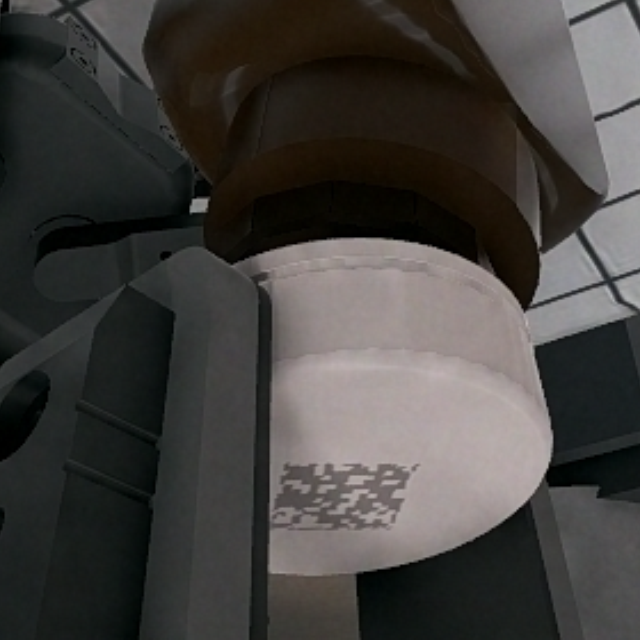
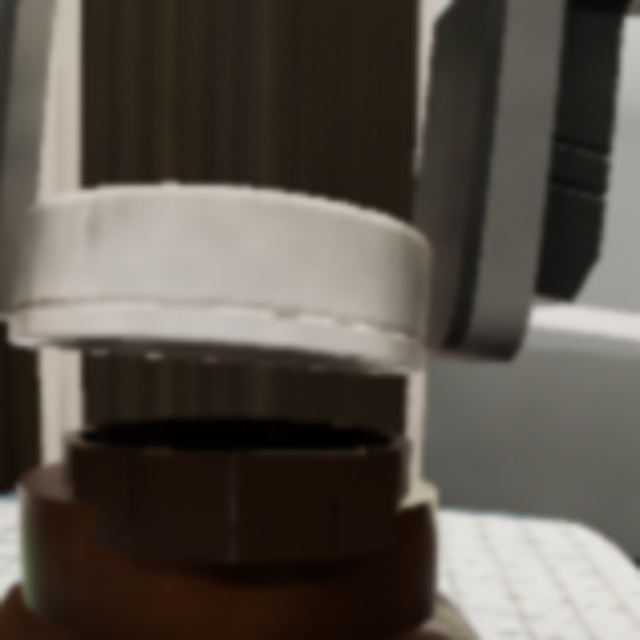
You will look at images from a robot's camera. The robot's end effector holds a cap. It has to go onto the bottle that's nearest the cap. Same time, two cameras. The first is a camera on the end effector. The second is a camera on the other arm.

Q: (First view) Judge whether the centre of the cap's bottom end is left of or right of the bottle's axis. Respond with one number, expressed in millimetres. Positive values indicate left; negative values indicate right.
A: 0

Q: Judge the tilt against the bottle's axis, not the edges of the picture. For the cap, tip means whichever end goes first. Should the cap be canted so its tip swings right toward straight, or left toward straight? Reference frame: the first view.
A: Right

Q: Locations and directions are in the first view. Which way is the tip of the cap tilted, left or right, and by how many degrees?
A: Left, 6 degrees

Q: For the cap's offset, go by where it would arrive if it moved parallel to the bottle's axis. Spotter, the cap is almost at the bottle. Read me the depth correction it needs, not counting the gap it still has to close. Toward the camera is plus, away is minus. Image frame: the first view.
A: -2 mm

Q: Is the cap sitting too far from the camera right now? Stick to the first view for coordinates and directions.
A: No
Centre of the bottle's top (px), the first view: (346, 317)
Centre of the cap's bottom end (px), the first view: (341, 364)
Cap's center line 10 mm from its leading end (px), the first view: (348, 456)
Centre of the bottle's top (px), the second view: (236, 432)
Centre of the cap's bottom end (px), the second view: (216, 353)
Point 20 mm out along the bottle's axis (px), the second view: (239, 226)
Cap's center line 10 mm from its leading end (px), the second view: (224, 252)
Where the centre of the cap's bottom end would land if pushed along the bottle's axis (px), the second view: (215, 431)
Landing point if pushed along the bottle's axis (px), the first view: (344, 304)

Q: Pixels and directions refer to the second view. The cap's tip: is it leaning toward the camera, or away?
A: toward

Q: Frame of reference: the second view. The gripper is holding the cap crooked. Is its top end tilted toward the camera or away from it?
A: away

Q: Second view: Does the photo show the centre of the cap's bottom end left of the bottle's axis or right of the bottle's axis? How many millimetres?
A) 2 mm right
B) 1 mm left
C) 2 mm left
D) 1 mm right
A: C

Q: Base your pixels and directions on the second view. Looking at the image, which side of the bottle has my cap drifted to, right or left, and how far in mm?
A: Left, 2 mm
